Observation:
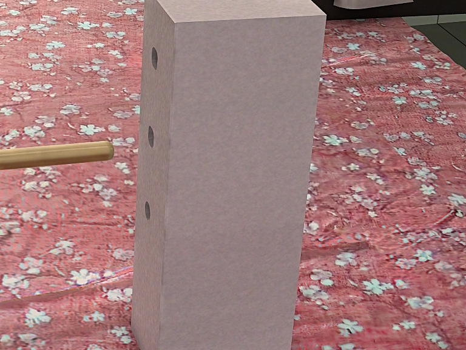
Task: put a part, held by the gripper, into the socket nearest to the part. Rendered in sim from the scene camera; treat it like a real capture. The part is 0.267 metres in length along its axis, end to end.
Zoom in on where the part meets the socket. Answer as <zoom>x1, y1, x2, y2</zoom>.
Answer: <zoom>30, 70, 200, 240</zoom>
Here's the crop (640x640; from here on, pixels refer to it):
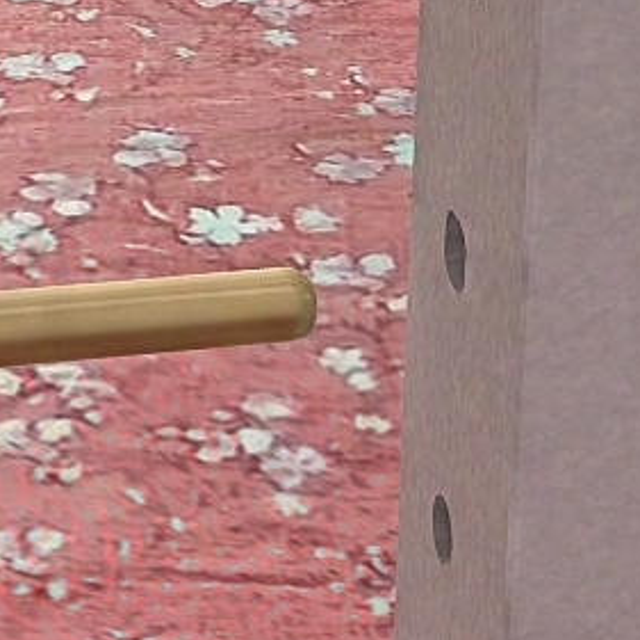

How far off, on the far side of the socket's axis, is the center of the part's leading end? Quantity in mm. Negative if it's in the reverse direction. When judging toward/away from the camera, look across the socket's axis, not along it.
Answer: 1.8

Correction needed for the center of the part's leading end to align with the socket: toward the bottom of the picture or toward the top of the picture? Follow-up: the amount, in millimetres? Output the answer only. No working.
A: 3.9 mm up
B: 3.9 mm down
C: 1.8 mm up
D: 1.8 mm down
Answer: A

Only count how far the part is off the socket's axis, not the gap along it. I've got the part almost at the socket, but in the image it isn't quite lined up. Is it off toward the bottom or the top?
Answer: bottom

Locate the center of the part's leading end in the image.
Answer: (314, 302)

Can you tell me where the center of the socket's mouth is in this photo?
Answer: (455, 252)

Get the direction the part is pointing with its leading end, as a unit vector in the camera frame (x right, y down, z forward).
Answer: [0.94, -0.09, 0.33]

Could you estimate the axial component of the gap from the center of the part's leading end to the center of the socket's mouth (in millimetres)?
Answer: 14.5 mm

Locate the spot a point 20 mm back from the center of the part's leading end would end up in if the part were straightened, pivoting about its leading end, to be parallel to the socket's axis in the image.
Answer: (118, 317)

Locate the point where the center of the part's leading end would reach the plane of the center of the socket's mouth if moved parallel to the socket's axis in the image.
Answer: (453, 290)
